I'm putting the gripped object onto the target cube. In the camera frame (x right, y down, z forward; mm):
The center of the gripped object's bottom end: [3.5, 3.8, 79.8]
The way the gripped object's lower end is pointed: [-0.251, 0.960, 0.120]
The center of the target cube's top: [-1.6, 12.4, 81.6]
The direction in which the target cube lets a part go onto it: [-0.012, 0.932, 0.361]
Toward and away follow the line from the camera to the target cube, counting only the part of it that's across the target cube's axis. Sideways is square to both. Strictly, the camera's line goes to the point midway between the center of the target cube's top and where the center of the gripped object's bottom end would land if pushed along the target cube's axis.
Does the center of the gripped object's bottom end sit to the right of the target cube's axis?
yes

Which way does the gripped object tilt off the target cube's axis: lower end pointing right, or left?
left

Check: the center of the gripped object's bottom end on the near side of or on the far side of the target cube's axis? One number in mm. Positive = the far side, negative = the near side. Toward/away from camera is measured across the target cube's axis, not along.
1.5

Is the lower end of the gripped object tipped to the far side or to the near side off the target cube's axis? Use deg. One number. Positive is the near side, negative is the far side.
14
